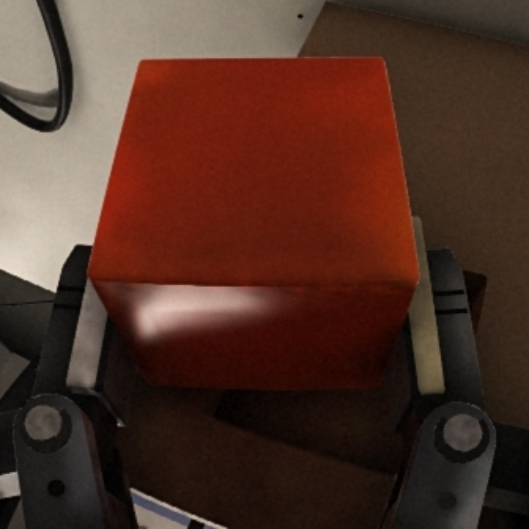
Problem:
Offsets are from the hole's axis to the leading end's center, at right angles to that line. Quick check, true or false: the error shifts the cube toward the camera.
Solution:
False

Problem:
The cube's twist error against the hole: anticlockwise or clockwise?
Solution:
The twist error is anticlockwise.

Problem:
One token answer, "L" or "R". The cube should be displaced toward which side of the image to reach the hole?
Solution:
R

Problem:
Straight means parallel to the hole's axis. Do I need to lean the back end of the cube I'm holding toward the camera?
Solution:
Yes.
